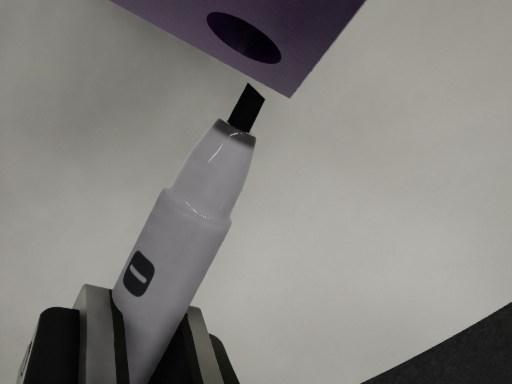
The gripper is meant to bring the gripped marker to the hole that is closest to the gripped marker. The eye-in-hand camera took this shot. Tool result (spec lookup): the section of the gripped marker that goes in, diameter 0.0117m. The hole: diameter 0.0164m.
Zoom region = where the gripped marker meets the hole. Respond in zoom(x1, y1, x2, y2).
zoom(110, 0, 410, 300)
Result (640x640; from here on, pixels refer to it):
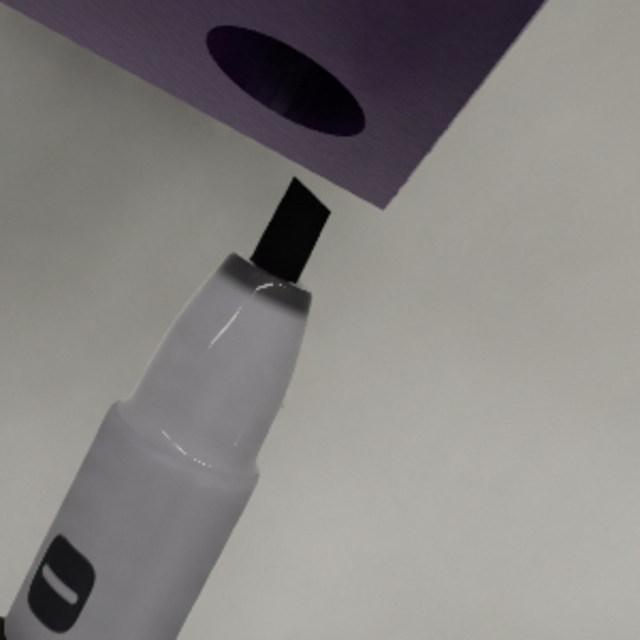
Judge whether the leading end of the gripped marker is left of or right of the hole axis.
right
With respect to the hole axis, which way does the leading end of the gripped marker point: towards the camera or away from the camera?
towards
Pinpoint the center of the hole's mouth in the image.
(285, 84)
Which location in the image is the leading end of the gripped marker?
(315, 187)
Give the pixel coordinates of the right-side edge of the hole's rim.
(363, 130)
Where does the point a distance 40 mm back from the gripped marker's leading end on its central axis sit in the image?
(131, 549)
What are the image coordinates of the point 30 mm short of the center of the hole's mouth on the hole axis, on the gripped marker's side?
(132, 374)
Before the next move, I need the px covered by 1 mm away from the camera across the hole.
4.0
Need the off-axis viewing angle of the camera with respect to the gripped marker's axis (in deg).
90 degrees
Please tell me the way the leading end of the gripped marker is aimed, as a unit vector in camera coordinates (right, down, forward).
[0.46, -0.86, -0.21]
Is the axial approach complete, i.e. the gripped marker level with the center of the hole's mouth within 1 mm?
no
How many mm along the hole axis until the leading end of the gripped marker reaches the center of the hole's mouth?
7 mm
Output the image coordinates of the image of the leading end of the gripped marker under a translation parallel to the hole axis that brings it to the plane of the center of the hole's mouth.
(351, 119)
